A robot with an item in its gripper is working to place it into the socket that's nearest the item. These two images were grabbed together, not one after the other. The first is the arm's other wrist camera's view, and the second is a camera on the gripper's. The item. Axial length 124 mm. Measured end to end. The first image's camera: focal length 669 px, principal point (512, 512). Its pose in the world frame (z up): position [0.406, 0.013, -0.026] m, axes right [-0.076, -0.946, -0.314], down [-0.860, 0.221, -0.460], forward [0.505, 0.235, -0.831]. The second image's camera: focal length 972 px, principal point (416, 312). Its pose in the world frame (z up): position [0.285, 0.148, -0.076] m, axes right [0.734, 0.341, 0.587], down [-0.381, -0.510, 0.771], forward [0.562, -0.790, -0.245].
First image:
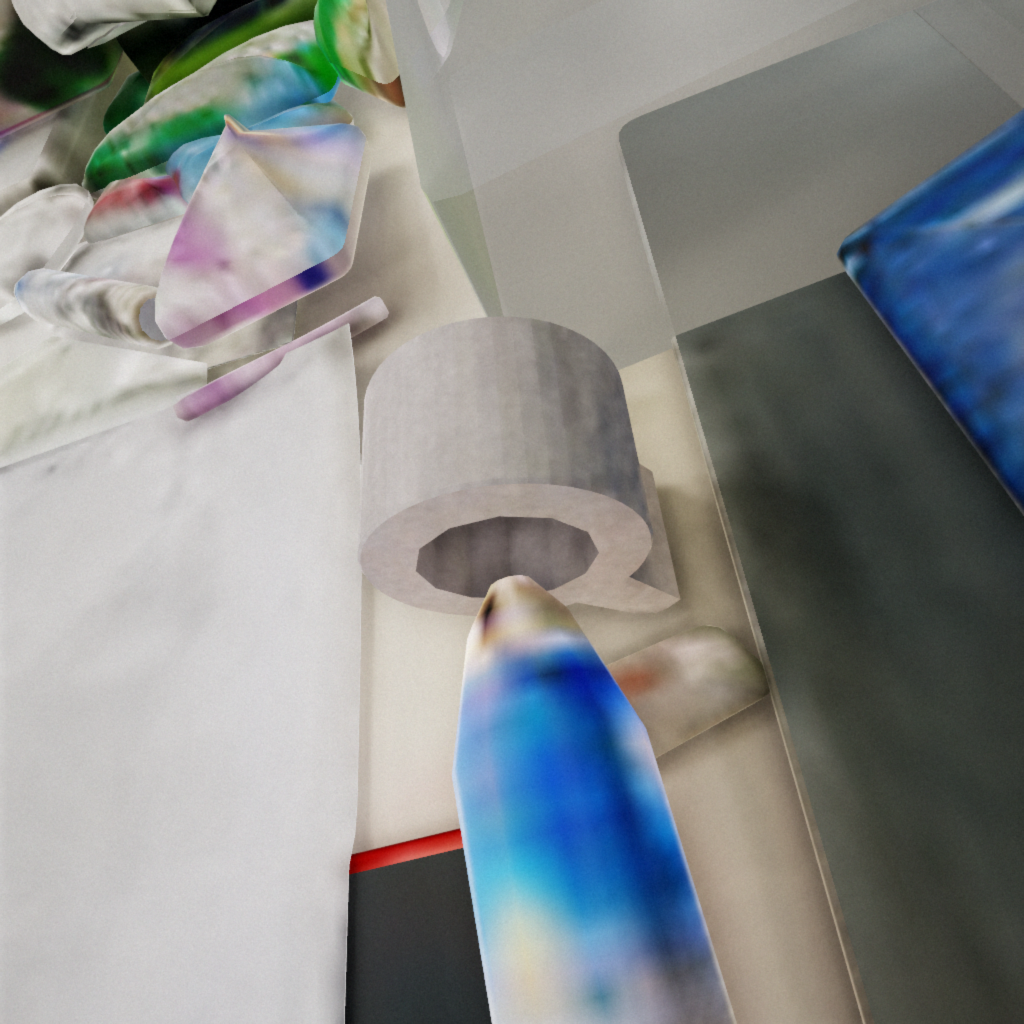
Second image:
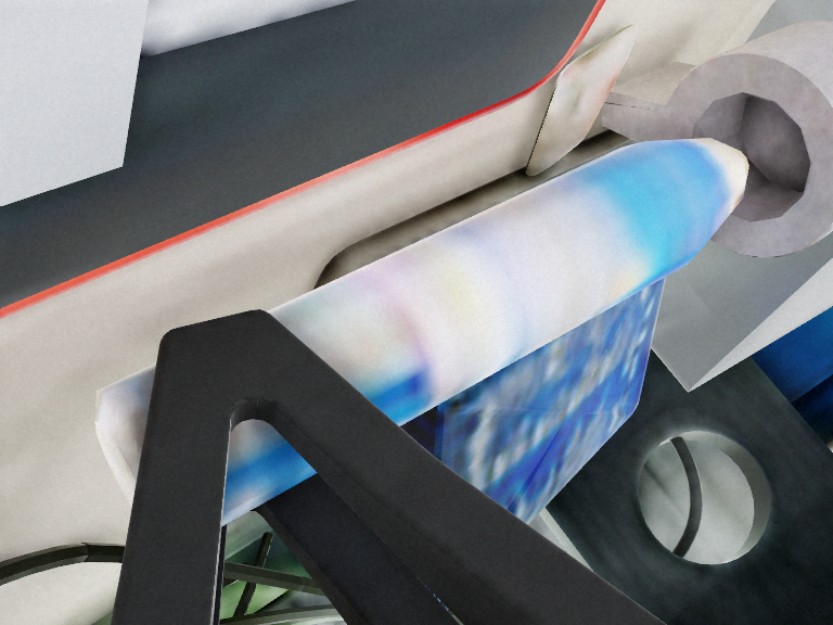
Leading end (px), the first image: (510, 585)
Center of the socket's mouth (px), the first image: (507, 561)
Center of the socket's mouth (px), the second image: (746, 158)
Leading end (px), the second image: (735, 164)
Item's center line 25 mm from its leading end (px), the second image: (644, 210)
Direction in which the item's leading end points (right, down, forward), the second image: [0.80, -0.40, 0.44]
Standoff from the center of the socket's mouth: 0.35 cm
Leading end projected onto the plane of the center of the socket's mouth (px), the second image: (745, 158)
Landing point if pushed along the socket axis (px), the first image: (508, 562)

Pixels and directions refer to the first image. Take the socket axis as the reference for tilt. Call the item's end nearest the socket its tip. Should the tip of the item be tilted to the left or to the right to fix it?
The tip should be tilted to the right.

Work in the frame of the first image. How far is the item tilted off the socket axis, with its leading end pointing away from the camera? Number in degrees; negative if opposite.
-1

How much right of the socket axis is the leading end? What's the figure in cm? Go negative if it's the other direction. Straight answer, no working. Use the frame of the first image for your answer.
0.02

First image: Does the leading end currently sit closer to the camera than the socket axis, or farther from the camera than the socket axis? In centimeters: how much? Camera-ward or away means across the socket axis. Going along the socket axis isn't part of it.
0.01 cm farther

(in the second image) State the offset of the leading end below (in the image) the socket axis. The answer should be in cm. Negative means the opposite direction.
-0.01
